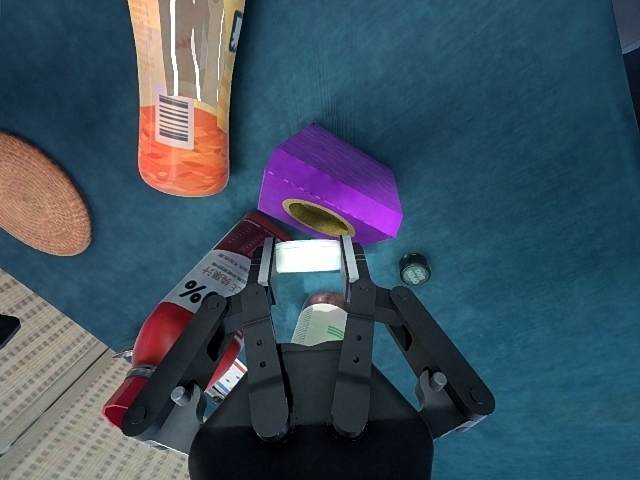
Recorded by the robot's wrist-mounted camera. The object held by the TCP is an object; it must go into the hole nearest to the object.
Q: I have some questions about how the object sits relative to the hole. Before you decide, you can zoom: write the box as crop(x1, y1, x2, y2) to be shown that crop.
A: crop(250, 190, 370, 310)
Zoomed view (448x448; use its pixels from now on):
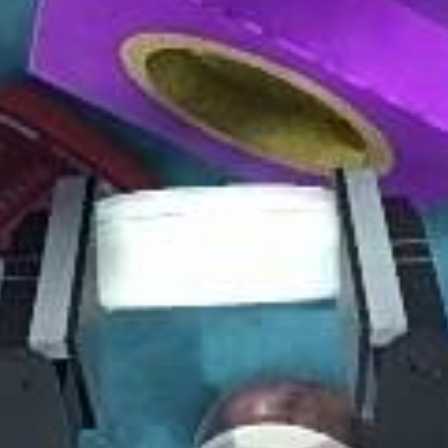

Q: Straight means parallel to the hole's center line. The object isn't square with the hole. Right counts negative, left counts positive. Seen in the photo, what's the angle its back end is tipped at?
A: -26°

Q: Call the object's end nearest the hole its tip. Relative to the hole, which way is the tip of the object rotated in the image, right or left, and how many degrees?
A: Left, 26 degrees

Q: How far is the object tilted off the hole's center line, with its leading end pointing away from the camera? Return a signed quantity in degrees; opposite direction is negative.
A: -6

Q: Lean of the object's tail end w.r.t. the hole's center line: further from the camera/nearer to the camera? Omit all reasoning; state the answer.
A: further
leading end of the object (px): (217, 199)
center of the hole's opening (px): (255, 112)
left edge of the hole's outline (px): (144, 63)
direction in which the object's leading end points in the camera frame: [-0.05, -0.99, 0.11]
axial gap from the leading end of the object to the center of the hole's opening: 16.7 mm
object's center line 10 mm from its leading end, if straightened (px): (193, 252)
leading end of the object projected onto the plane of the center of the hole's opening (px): (255, 112)
